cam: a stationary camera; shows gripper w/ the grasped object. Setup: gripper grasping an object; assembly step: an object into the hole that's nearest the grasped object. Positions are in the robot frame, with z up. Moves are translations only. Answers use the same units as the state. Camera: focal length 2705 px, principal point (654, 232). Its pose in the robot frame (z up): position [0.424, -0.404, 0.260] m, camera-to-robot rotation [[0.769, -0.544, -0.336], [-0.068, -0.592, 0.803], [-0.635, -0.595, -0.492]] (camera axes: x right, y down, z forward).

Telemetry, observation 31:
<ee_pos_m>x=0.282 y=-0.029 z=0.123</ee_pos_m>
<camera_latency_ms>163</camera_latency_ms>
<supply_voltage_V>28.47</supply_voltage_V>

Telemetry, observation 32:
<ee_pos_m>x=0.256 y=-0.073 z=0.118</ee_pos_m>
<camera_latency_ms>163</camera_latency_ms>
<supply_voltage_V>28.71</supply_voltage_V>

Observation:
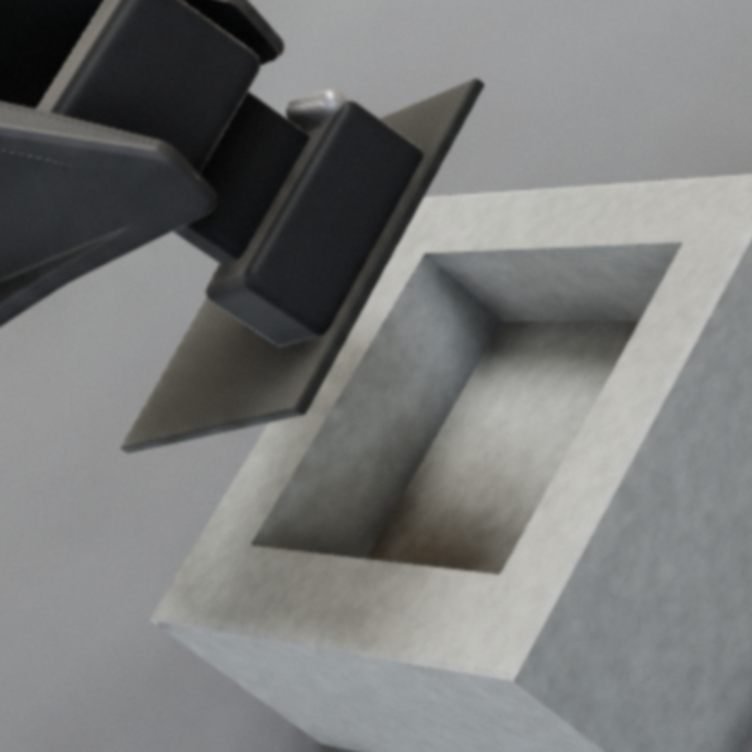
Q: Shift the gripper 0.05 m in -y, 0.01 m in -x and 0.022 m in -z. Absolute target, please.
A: x=0.246 y=-0.123 z=0.096
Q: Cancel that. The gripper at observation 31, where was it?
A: x=0.282 y=-0.029 z=0.123
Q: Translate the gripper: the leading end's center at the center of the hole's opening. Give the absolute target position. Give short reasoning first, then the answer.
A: Now at x=0.256 y=-0.073 z=0.118
Move by x=0.004 y=-0.004 z=-0.033
x: 0.256 + 0.004 = 0.260
y: -0.073 - 0.004 = -0.077
z: 0.118 - 0.033 = 0.085
=> x=0.260 y=-0.077 z=0.085
